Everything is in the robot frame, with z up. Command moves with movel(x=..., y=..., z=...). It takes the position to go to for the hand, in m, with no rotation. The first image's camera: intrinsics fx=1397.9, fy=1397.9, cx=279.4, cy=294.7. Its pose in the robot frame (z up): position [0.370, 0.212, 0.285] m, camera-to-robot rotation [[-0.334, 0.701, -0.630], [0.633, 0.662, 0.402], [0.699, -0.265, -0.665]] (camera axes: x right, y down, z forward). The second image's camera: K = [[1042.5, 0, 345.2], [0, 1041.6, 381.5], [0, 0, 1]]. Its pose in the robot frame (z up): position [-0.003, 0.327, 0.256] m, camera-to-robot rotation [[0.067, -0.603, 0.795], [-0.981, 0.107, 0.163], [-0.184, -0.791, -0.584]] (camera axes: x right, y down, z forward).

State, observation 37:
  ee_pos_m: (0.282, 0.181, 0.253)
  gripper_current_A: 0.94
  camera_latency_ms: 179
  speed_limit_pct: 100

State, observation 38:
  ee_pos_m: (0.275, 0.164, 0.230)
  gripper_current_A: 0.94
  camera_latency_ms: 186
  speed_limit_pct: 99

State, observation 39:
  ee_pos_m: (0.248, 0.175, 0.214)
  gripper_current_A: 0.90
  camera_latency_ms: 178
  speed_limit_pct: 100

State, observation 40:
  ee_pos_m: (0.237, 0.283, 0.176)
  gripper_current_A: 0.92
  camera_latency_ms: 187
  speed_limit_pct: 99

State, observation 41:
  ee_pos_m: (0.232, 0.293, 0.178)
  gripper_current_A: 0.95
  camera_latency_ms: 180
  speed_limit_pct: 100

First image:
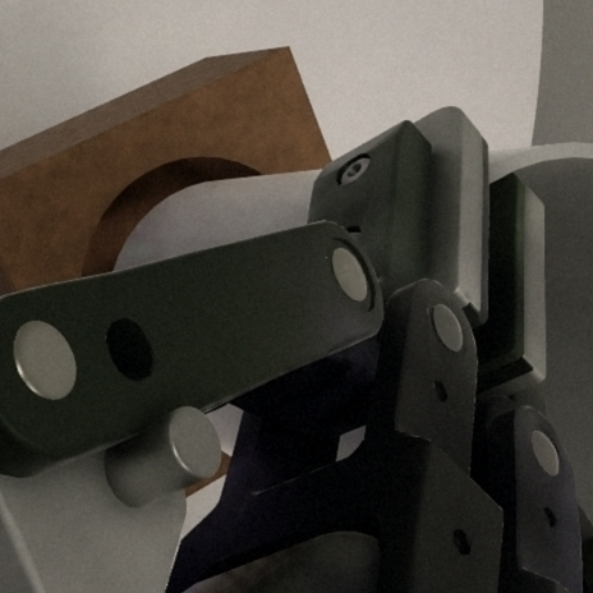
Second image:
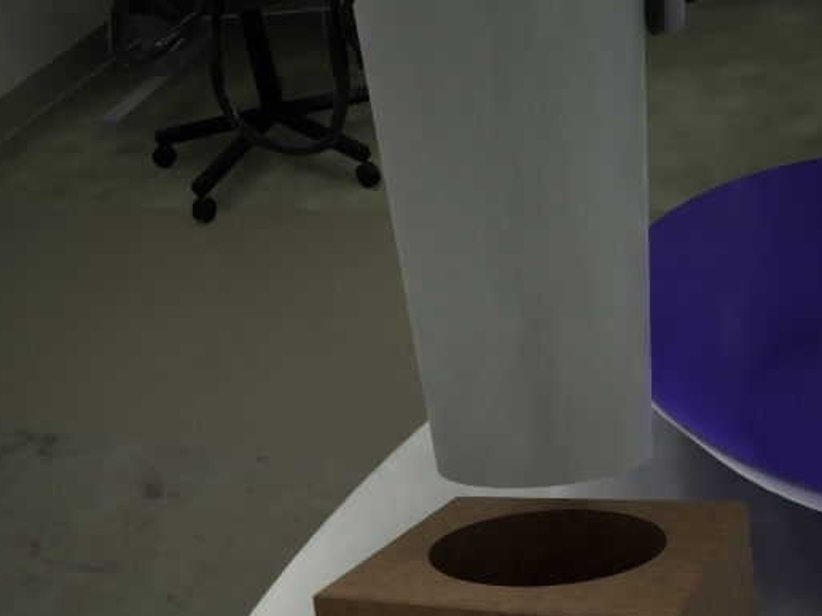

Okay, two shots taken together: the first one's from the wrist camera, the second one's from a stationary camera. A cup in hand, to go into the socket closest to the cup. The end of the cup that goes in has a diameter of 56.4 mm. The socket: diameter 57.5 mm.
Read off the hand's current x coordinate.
0.232
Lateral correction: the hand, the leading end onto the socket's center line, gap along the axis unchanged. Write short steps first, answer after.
Now at (0.232, 0.293, 0.178)
Move by (-0.004, 0.002, 0.002)
x: 0.232 - 0.004 = 0.228
y: 0.293 + 0.002 = 0.295
z: 0.178 + 0.002 = 0.180
=> movel(x=0.228, y=0.295, z=0.180)
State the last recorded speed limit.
100%
